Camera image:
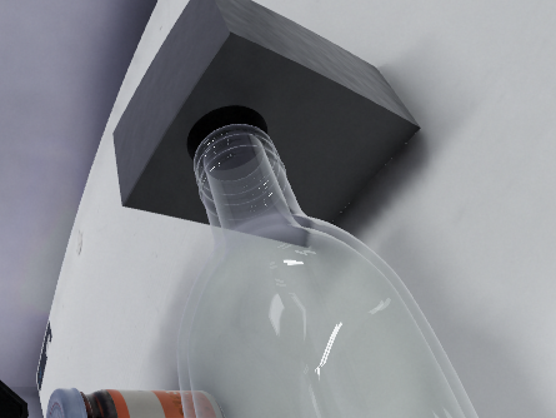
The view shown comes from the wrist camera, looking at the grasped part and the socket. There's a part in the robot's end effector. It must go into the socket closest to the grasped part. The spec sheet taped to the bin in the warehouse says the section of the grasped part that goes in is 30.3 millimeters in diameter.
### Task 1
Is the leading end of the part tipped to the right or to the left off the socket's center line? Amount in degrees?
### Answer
0°
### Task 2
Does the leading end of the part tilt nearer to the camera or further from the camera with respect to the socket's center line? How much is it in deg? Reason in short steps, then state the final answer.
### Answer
If it were straight, the part would be seen about 42° from end-on
It's seen about 38° from end-on
Its back end leans 42 - 38 = 4° nearer to the camera, so its leading end points further from the camera
Answer: Further, 4°
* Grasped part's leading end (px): (233, 156)
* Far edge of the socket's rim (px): (237, 167)
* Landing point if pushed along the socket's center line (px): (227, 139)
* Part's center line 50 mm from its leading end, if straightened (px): (270, 259)
